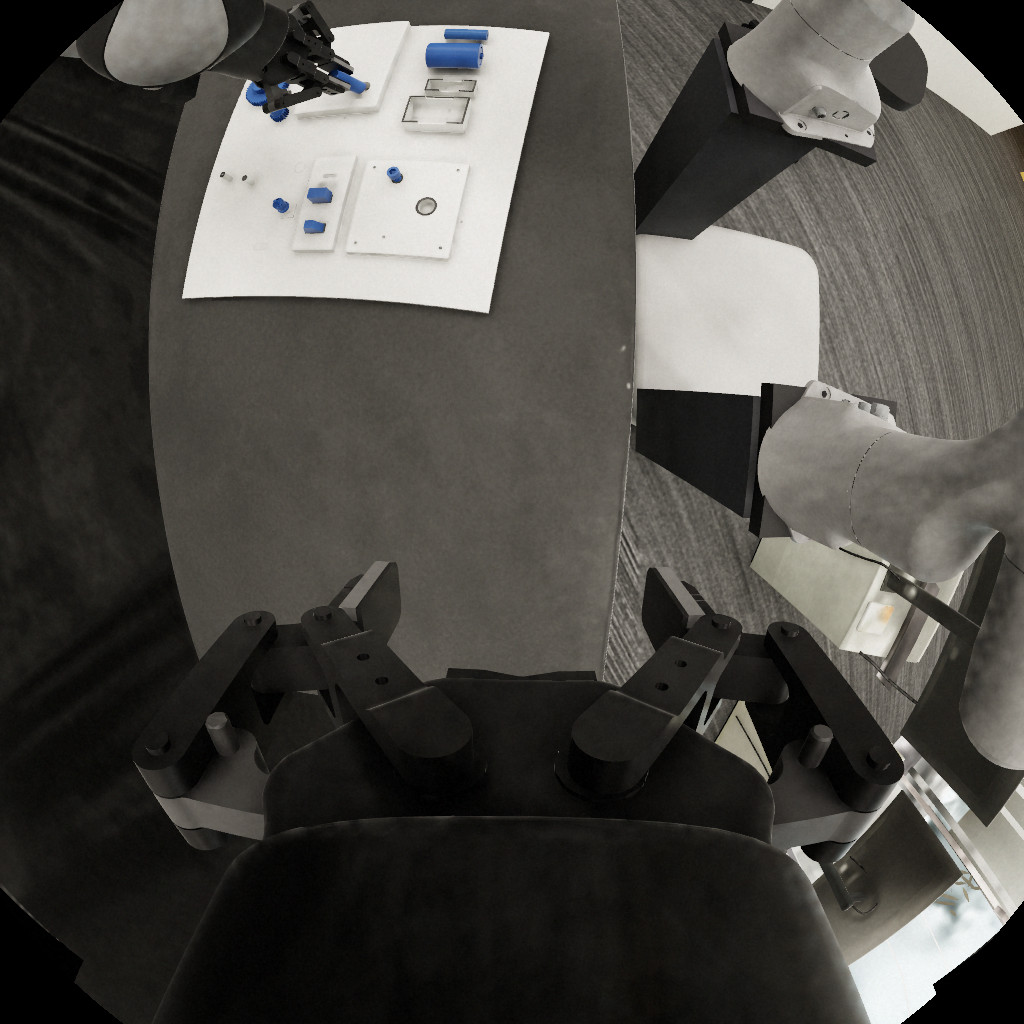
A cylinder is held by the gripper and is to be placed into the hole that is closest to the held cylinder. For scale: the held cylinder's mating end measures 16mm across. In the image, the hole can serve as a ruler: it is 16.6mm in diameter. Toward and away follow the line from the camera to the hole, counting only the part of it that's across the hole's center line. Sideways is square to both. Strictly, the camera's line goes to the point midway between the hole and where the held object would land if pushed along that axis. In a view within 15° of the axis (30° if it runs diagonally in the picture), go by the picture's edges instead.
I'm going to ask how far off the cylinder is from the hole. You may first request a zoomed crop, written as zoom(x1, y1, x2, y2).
zoom(290, 20, 390, 120)
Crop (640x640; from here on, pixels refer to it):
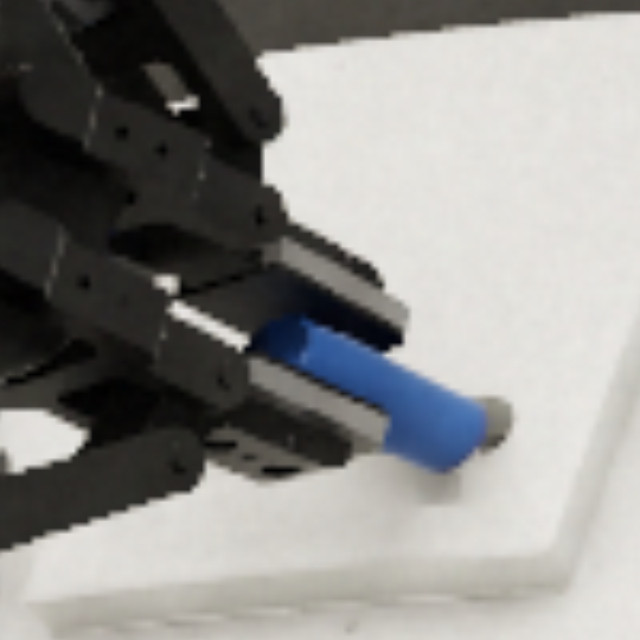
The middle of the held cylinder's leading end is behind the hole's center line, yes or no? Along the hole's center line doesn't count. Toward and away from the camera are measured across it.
No
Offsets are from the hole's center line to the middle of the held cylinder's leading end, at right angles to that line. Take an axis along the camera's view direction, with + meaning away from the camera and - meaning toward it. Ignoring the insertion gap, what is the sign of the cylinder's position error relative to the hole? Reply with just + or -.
-
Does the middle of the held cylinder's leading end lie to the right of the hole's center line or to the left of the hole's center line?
Left
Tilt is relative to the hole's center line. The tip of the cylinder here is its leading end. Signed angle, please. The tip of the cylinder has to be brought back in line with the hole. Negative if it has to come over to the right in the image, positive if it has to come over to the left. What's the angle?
21°
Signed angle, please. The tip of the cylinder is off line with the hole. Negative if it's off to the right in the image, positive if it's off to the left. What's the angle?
-21°
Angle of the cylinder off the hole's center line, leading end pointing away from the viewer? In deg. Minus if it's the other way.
3
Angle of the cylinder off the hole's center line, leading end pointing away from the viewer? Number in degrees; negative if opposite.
3
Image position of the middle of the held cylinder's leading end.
(452, 436)
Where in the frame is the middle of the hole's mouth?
(468, 429)
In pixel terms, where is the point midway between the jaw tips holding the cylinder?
(328, 379)
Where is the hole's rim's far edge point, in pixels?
(453, 403)
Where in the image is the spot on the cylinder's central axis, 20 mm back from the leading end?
(383, 403)
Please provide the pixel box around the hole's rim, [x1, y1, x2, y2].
[424, 396, 514, 463]
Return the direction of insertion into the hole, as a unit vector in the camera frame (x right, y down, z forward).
[0.02, -0.28, 0.96]
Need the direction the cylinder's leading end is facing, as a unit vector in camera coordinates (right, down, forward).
[0.32, -0.45, 0.84]
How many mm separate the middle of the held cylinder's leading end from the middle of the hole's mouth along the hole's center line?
5.9 mm
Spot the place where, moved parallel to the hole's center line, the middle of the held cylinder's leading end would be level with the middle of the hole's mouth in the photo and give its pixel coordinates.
(462, 453)
